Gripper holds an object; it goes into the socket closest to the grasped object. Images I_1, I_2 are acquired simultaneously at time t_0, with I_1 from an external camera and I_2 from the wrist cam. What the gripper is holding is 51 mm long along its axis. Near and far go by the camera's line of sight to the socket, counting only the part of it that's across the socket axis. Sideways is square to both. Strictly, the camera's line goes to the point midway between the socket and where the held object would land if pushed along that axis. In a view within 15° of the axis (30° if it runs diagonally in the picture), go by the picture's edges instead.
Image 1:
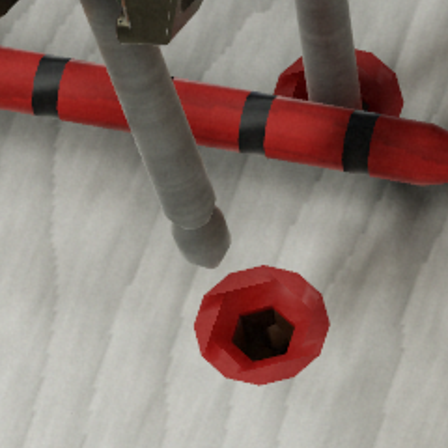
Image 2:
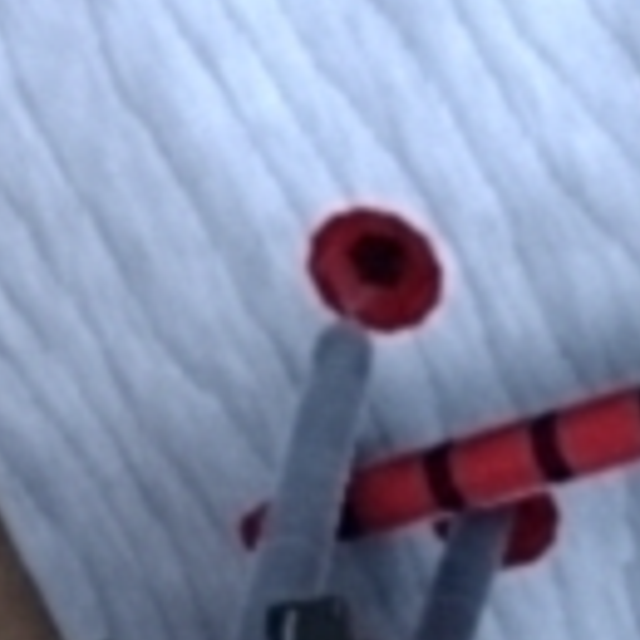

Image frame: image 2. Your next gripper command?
Swing the object's rear end 7 deg left and 5 deg farther from the camera, pivoting on its leading end. Shift the object 3 mm farther from the camera. Then slide it straight in.
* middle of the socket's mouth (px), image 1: (261, 324)
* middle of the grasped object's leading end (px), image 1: (211, 261)
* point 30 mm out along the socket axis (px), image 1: (226, 124)
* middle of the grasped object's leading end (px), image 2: (349, 327)
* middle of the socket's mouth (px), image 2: (374, 270)
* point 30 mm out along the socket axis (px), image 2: (246, 519)
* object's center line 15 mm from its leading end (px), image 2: (317, 456)
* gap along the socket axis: 12 mm
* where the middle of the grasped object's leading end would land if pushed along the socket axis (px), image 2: (393, 242)
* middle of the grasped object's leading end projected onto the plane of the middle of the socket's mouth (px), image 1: (225, 337)
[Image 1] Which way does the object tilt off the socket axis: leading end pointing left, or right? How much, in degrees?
6 deg right
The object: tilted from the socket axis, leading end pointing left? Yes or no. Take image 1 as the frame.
no
